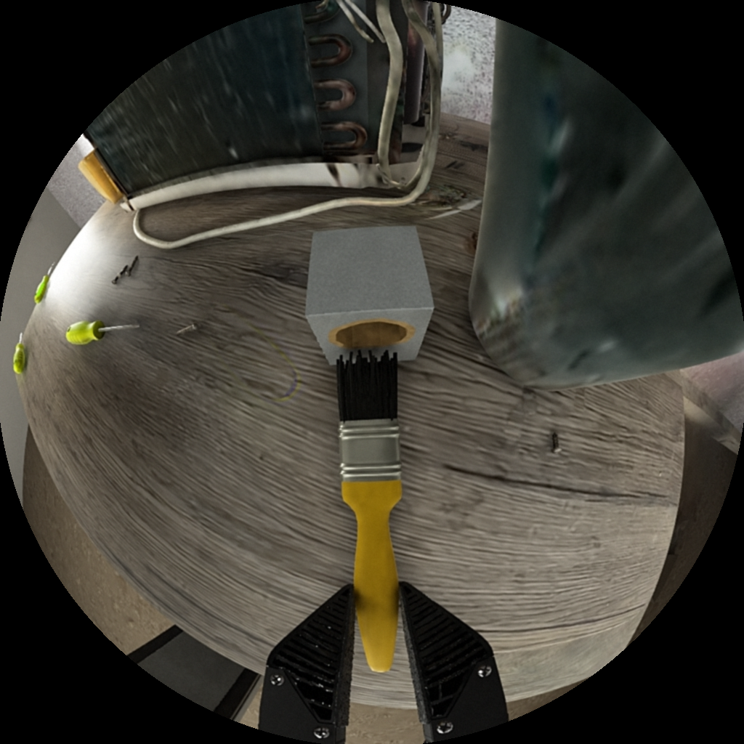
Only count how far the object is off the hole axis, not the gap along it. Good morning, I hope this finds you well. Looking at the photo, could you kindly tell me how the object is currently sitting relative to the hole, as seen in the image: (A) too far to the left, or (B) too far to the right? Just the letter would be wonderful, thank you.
A
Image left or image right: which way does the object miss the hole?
Image left
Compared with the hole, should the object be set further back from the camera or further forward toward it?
Further forward
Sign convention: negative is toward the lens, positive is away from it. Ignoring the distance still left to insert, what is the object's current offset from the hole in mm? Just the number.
13
